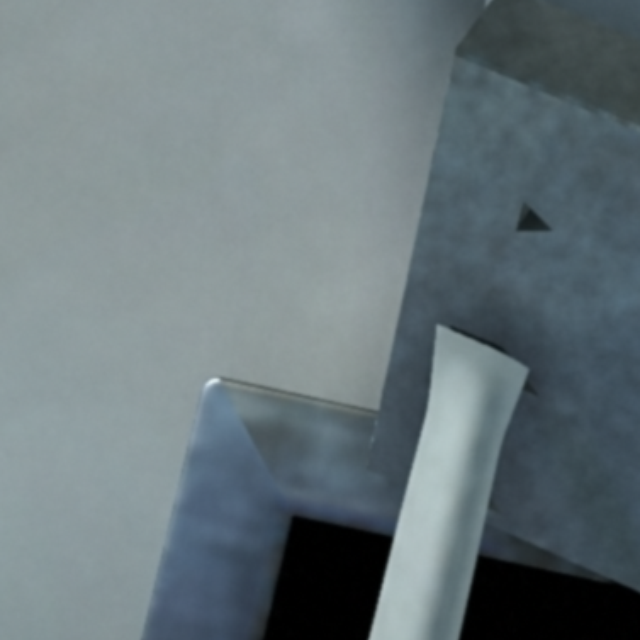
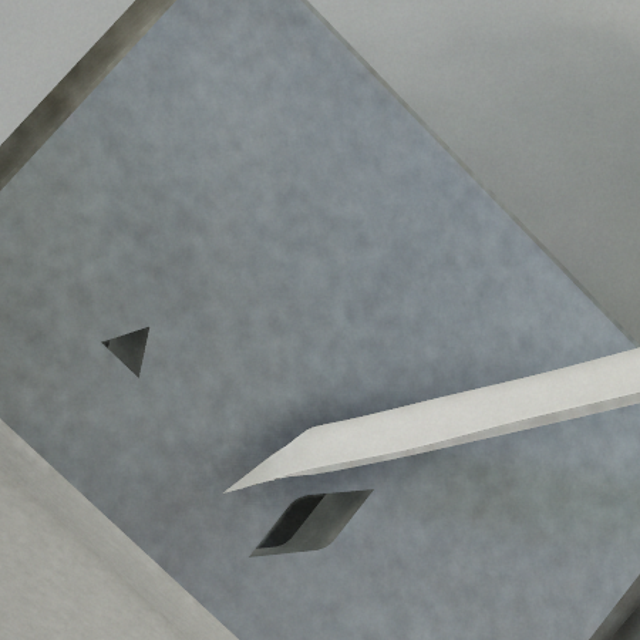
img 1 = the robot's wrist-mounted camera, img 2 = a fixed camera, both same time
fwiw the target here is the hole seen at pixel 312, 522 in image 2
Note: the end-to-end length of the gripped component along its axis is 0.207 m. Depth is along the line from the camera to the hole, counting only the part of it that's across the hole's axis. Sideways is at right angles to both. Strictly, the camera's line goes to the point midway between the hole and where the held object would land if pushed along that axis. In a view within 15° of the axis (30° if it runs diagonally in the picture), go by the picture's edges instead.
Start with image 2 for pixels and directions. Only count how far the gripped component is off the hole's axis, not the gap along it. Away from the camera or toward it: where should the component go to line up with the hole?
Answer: Away from it
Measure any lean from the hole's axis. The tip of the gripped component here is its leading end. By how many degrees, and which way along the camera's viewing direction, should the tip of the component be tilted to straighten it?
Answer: 11.1° away from the camera
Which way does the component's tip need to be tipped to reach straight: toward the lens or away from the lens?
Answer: Away from the lens, by 11.1°.
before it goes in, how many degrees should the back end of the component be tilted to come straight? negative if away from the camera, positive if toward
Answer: +11.1°
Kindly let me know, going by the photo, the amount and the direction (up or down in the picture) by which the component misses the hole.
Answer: Up, 6 mm
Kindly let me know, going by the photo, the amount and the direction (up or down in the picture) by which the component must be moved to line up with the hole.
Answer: Down, 6 mm
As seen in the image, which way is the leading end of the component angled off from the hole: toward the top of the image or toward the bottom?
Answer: bottom
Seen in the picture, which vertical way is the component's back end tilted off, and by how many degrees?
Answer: Up, 8.3°
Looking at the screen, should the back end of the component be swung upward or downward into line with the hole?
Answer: downward
